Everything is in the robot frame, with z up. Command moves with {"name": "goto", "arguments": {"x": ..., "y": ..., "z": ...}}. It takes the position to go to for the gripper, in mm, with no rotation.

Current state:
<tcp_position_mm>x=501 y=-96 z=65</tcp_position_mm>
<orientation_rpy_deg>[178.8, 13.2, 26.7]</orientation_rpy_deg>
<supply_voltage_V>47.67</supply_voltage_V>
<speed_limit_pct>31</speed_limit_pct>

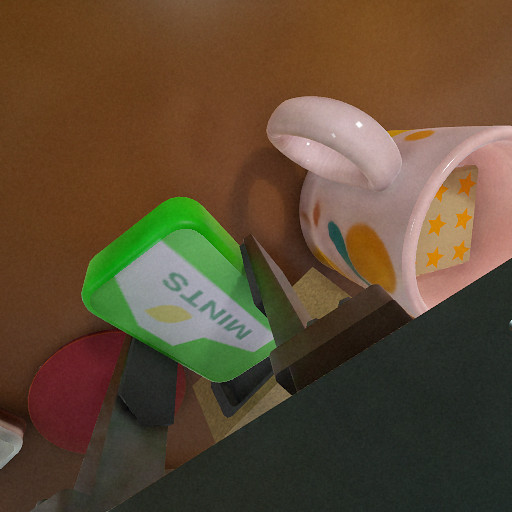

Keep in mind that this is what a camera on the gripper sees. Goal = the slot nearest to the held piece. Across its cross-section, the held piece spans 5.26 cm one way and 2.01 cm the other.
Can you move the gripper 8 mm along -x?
{"name": "goto", "arguments": {"x": 493, "y": -96, "z": 65}}
